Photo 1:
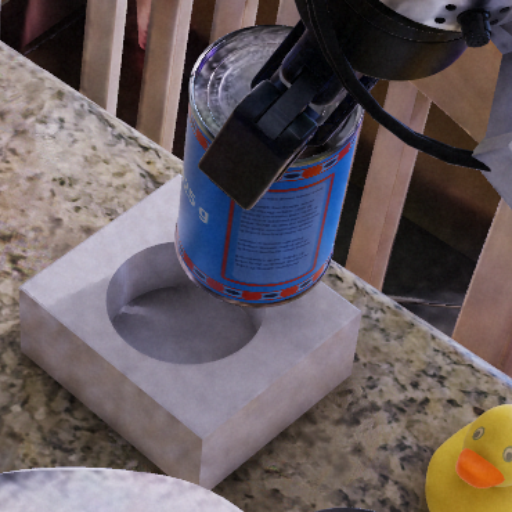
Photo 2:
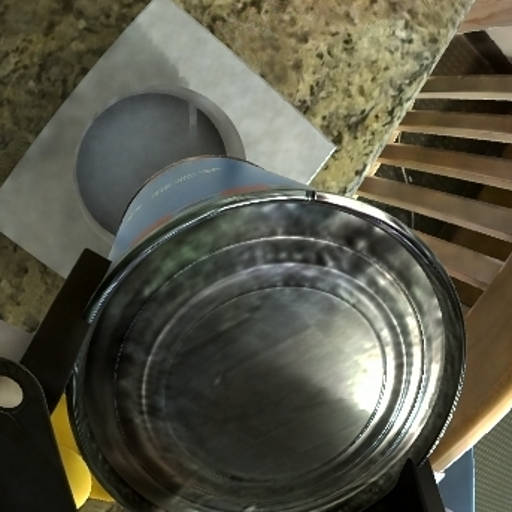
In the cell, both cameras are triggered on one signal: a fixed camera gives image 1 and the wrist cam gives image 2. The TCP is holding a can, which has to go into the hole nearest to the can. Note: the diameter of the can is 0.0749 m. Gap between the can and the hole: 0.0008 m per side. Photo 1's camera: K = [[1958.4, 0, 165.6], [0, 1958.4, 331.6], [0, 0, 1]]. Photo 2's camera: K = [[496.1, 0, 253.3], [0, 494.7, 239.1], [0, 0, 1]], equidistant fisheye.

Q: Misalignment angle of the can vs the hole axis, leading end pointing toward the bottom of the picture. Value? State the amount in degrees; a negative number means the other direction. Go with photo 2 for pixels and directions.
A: -2
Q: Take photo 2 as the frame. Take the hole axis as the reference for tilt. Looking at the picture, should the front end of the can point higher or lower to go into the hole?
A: lower
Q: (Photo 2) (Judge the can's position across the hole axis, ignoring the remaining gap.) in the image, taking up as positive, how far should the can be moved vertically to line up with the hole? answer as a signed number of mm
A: +29.6 mm
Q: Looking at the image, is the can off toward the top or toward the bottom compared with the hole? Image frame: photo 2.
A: It's off toward the bottom of the image.
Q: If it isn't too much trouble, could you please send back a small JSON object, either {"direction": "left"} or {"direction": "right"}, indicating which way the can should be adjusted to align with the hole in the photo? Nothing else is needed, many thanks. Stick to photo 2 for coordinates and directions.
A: {"direction": "left"}
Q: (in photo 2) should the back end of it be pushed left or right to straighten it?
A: right
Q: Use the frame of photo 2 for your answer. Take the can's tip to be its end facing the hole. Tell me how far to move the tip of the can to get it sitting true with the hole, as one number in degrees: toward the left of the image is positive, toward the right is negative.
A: 7°
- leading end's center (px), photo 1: [253, 241]
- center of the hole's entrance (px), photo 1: [185, 301]
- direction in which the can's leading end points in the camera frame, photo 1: [-0.05, 0.52, 0.85]
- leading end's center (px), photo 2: [213, 252]
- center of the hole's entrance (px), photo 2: [161, 172]
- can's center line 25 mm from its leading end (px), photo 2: [221, 270]
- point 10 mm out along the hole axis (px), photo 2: [164, 173]
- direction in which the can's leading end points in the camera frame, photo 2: [-0.19, -0.21, 0.96]
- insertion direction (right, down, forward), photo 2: [-0.30, -0.18, 0.94]
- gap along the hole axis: 0.0303 m
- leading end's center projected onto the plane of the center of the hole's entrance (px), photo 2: [197, 238]
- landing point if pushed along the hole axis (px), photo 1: [249, 282]
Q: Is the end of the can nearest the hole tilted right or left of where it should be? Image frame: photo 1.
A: left
